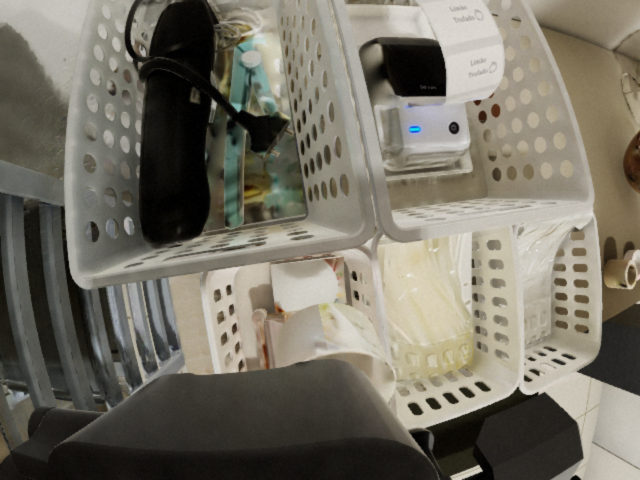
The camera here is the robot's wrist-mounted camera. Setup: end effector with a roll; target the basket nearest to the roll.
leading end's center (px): x=326, y=344
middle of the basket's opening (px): x=300, y=364
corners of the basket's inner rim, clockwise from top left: x=202, y=263, x=371, y=244, x=387, y=440, x=239, y=458
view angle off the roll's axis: 40°
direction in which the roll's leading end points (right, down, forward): [-0.12, -0.35, 0.93]
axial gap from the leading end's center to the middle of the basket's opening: 25.9 mm
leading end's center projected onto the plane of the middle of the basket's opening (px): x=322, y=334
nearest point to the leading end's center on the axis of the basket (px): x=300, y=379
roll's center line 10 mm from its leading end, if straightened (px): x=327, y=349

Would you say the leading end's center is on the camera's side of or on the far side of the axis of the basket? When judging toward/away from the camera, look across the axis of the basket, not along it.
camera's side

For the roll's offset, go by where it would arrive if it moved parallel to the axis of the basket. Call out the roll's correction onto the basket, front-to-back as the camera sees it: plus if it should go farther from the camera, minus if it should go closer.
+19.3 mm

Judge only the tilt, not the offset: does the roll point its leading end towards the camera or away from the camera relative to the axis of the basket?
towards

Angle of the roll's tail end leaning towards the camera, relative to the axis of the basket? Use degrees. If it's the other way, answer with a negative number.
-23
